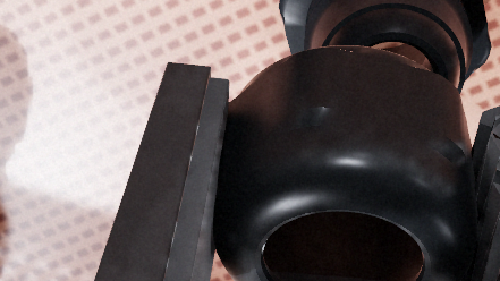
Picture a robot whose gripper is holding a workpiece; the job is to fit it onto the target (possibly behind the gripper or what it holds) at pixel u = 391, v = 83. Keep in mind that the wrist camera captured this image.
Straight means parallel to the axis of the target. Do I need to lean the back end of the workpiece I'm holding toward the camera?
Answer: Yes.
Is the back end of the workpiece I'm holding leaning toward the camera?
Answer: No.
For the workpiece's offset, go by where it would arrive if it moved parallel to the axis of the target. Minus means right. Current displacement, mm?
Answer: 7.9 mm
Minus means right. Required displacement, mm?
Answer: -7.9 mm
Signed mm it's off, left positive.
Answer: 7.9 mm
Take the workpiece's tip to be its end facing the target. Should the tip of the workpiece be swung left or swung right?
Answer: It should be swung left.
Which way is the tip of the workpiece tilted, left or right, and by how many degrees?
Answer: Right, 3 degrees
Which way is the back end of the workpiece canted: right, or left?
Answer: It's canted left.
